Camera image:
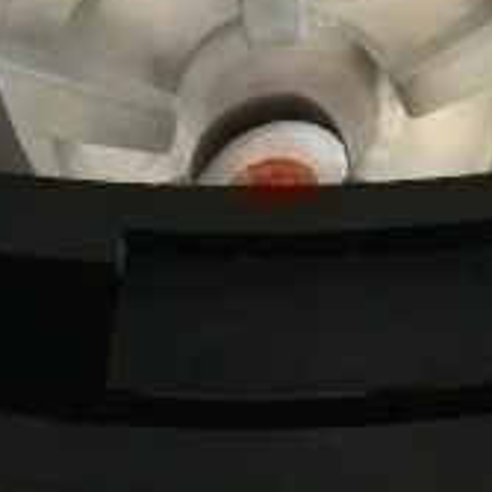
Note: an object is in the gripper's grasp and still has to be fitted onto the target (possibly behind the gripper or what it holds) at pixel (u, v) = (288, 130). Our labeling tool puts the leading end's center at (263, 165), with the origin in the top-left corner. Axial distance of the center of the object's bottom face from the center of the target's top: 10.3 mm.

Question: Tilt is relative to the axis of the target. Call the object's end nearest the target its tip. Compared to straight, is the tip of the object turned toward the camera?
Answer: No

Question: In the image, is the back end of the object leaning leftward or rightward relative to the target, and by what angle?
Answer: Rightward, 4.5°

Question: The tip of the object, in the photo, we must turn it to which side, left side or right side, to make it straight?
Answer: right

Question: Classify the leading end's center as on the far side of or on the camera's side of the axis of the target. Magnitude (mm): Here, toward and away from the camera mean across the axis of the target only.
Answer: Far side, 2.6 mm
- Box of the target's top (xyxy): [203, 55, 372, 201]
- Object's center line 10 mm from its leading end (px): (268, 180)
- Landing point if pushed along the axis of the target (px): (262, 144)
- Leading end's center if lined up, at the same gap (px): (291, 151)
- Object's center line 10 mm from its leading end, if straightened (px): (264, 188)
